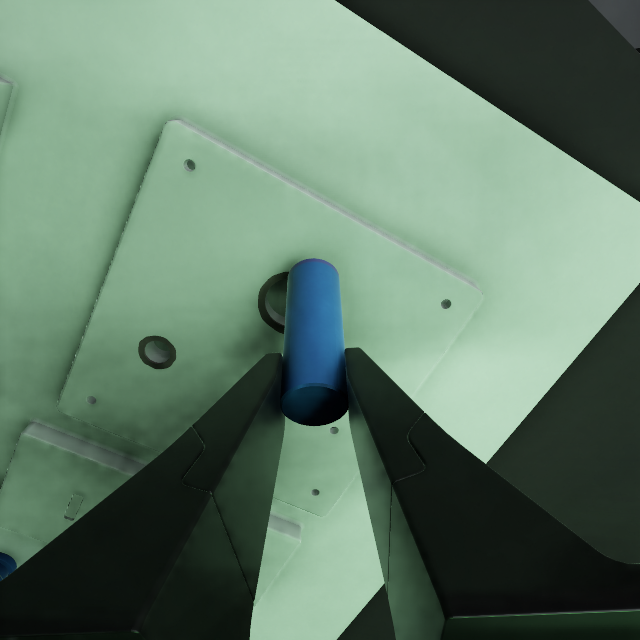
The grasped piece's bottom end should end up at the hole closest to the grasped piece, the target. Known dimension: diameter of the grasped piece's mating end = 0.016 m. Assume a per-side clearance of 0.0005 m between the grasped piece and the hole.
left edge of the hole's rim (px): (264, 301)
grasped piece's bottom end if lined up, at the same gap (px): (290, 307)
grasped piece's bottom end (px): (313, 278)
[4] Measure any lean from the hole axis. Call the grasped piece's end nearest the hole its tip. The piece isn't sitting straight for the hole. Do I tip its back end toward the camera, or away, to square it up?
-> Toward
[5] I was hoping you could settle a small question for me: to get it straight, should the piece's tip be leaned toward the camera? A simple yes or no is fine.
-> No
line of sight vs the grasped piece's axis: 37°
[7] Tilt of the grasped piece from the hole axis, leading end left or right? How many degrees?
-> left, 1°
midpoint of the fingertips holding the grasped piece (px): (319, 360)
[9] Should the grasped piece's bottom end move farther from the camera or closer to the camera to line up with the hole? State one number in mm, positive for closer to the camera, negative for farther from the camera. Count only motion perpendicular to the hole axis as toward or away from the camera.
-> -10
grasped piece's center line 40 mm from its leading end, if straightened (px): (314, 331)
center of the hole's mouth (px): (291, 303)
